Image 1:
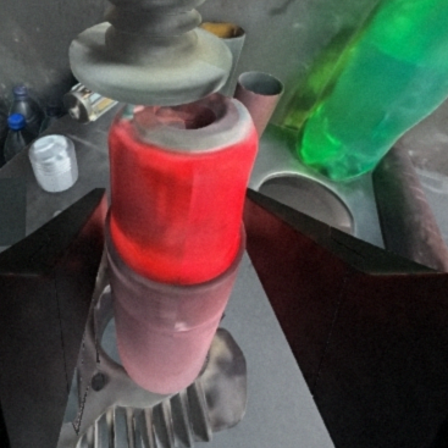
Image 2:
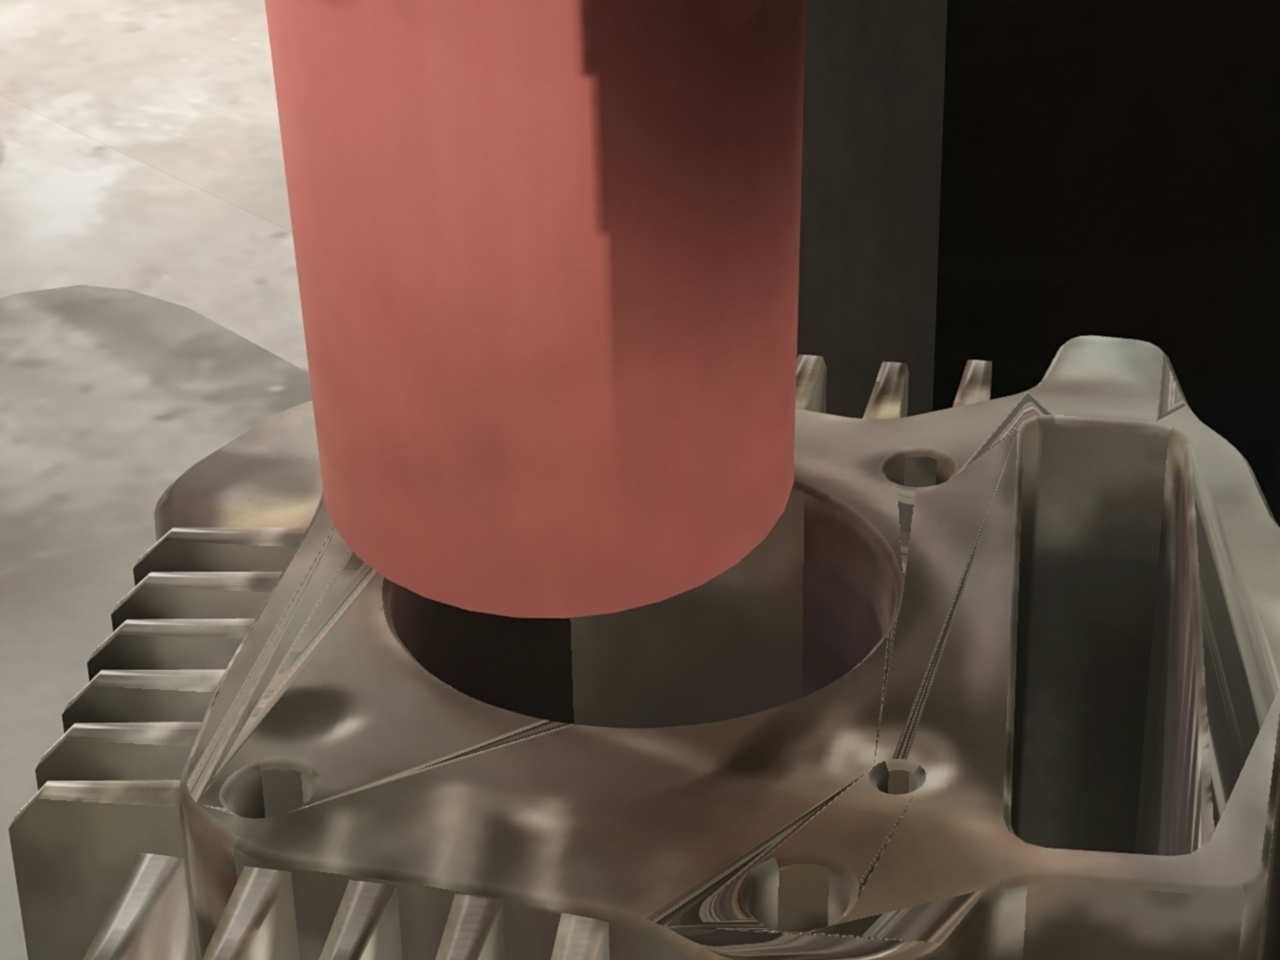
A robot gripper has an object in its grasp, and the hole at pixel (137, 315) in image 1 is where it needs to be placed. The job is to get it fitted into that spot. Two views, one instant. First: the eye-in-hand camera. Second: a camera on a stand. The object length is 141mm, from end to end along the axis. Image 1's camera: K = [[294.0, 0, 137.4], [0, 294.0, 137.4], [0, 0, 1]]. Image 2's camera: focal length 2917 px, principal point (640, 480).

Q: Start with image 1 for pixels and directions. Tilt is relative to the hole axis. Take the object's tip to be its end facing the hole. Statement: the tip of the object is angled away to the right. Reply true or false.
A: true
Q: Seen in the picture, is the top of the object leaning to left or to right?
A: left
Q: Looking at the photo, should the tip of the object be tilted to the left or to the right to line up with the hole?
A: To the left.
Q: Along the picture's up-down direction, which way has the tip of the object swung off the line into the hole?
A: Downward
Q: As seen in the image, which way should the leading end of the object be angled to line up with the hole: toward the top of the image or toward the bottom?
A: top
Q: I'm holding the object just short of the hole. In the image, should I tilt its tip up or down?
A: Up
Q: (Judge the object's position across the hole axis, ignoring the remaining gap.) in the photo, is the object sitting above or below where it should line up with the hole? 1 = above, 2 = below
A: 2
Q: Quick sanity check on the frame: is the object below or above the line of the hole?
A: Below
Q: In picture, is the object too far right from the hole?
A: Yes
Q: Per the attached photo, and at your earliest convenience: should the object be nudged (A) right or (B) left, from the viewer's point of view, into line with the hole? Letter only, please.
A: B
